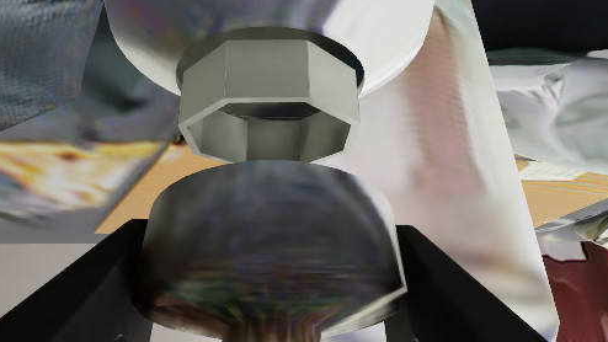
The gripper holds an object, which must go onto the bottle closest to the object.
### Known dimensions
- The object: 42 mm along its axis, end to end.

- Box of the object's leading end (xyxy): [151, 155, 390, 266]
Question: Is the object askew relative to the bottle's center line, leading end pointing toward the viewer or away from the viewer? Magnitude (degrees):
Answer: 13° away
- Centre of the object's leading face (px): [272, 223]
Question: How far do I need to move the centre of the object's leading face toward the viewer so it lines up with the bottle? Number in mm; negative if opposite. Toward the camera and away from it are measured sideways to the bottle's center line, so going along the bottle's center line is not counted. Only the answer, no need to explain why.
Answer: 0.0
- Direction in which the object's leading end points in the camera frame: [-0.02, -0.76, 0.65]
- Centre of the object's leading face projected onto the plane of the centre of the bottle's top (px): [273, 140]
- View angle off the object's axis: 64°
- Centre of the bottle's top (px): [270, 140]
